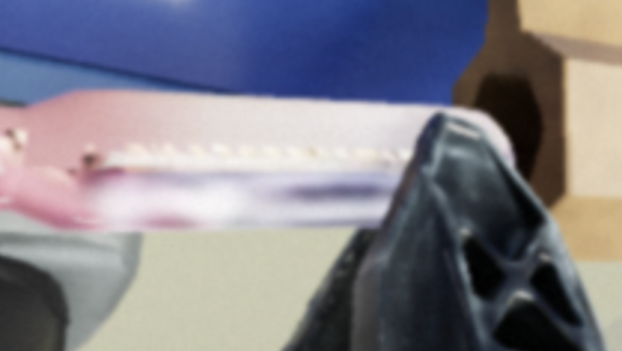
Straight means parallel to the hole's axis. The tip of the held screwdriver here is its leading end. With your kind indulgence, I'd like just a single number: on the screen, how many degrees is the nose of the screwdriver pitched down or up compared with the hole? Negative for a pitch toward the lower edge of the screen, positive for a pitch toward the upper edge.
+2°

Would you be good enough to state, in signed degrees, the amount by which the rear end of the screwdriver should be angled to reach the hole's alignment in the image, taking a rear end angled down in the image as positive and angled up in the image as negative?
-2°

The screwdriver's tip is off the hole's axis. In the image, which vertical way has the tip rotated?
Up

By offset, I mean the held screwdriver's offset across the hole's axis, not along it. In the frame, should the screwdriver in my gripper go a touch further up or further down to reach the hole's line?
up

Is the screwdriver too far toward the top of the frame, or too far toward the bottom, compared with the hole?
Too far toward the bottom

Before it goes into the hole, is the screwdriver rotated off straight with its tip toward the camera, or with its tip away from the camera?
It's rotated with its tip away from the camera.
